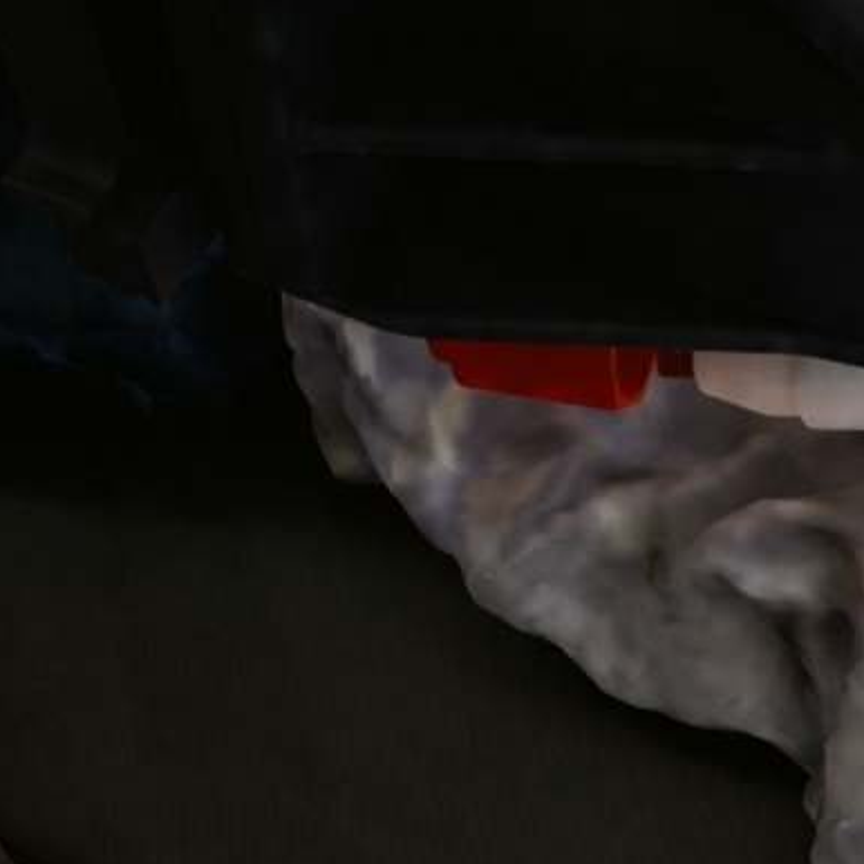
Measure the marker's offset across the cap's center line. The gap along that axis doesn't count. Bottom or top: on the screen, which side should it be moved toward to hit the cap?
top
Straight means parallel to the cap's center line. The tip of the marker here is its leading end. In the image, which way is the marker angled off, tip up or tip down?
Tip down
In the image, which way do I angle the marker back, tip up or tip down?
Tip up
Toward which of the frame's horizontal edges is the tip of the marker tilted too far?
Toward the bottom edge
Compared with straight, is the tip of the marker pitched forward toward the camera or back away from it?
The tip is pitched back away from the camera.
